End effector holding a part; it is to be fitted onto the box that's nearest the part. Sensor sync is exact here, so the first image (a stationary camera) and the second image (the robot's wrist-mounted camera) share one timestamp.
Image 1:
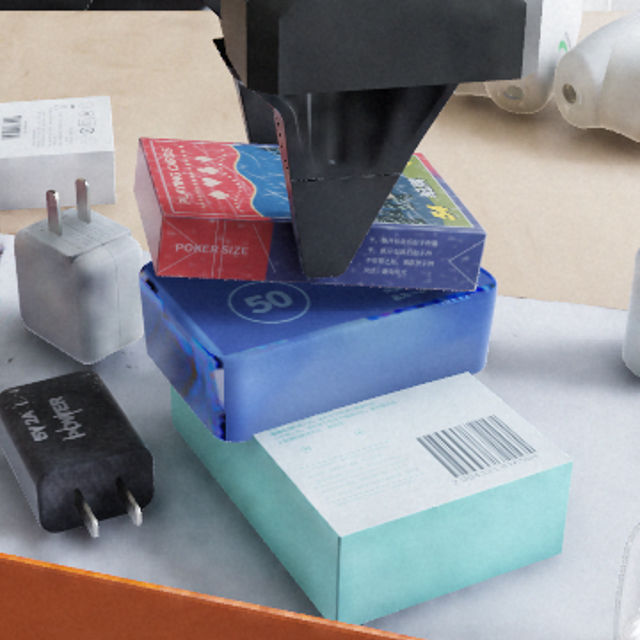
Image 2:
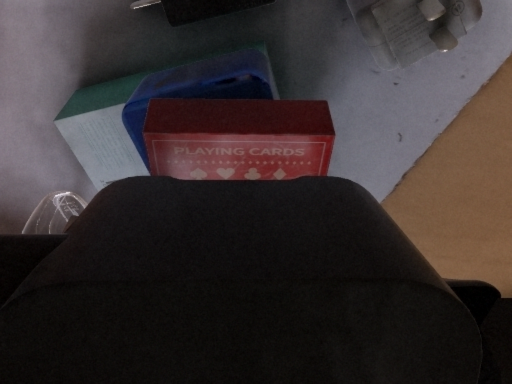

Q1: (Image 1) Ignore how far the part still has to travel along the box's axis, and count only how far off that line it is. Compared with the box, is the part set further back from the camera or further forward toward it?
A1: Further back
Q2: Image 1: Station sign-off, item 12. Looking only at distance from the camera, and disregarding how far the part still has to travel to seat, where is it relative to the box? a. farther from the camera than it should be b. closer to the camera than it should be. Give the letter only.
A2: a
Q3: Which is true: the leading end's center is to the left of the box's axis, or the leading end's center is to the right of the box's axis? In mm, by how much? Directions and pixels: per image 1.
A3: Left, 5.8 mm
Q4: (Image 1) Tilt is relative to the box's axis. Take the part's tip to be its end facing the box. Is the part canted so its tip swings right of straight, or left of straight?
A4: Left
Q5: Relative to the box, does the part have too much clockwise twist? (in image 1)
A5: Yes.
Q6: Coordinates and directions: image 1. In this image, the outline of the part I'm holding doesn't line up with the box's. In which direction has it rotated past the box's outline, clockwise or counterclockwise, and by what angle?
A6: Clockwise, 17°.
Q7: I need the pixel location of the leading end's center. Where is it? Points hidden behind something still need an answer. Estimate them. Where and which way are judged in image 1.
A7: (294, 239)
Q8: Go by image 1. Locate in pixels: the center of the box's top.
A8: (314, 272)
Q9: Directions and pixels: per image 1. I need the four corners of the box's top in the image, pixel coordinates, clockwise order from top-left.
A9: (129, 263), (392, 199), (510, 282), (218, 362)
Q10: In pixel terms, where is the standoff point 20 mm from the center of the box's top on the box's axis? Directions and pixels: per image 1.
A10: (315, 211)
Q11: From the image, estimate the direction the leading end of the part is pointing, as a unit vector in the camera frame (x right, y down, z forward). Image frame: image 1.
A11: [-0.08, 0.93, 0.37]
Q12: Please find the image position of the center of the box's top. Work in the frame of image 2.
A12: (225, 184)
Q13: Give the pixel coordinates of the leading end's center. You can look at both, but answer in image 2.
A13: (238, 189)
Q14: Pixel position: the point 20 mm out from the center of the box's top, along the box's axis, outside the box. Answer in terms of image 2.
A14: (220, 216)
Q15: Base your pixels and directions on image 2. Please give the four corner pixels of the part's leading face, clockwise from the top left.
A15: (149, 97), (327, 99), (299, 252), (175, 252)
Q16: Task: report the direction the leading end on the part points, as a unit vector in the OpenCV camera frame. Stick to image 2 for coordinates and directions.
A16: [-0.03, -0.74, 0.67]
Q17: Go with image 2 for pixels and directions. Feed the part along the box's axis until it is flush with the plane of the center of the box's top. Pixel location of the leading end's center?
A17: (239, 176)
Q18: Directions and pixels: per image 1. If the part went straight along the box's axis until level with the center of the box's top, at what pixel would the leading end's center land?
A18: (294, 263)
